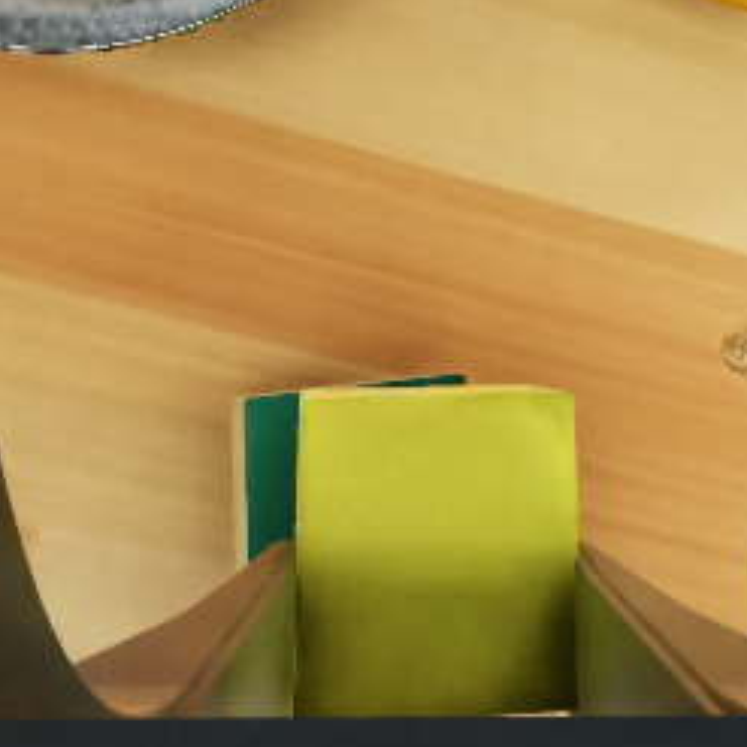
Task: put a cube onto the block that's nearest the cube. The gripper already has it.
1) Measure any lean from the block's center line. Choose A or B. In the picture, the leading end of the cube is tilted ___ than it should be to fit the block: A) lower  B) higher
B
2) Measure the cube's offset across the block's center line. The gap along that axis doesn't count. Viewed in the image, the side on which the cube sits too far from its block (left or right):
Right
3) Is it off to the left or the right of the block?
right
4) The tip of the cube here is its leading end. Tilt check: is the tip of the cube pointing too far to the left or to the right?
right
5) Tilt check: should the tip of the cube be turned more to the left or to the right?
left
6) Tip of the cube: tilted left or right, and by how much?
Right by 5°
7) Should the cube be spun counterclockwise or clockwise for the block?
Counterclockwise
